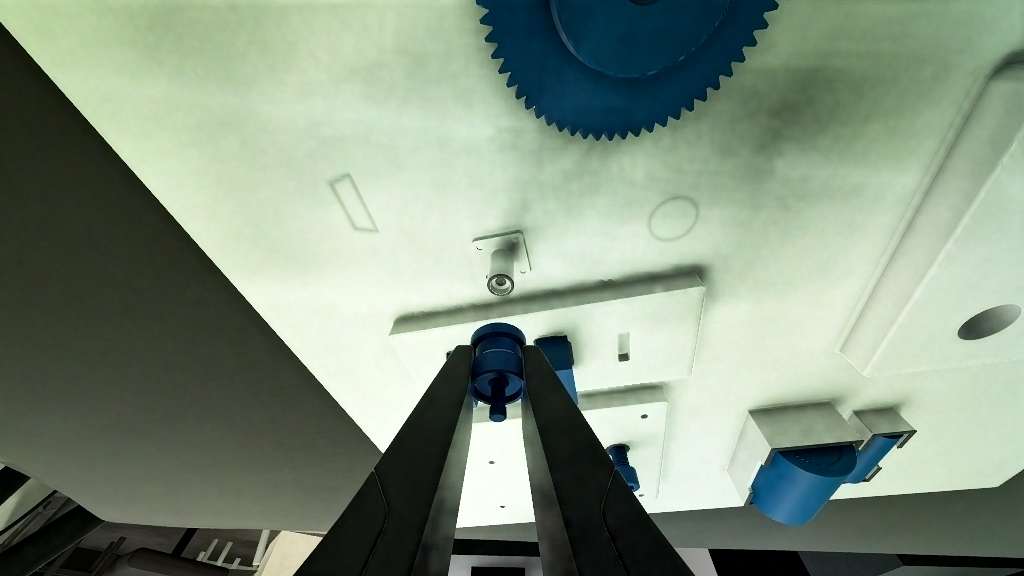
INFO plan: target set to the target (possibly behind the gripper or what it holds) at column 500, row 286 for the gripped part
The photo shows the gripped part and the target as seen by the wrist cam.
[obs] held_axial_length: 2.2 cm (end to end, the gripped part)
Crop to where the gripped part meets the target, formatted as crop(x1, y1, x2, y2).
crop(370, 200, 610, 440)
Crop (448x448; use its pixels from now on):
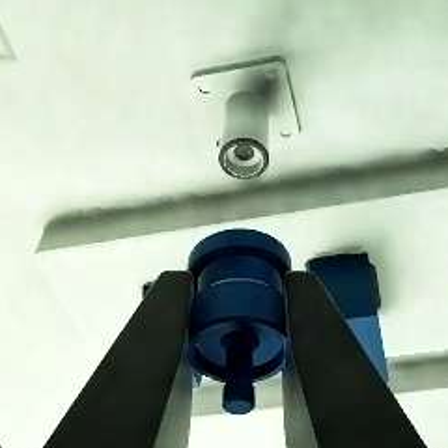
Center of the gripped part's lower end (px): [239, 263]
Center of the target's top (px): [243, 160]
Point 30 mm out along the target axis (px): [236, 302]
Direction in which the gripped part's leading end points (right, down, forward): [-0.02, -0.61, 0.79]
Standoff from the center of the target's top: 20 mm
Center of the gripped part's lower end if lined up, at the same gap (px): [239, 246]
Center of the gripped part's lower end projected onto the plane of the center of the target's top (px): [244, 176]
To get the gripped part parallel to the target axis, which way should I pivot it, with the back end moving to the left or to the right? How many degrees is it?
1° left
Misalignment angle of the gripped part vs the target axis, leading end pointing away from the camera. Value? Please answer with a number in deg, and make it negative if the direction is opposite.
0
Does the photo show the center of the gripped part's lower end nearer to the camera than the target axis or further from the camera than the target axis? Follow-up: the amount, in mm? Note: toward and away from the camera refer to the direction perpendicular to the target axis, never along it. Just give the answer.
3 mm further
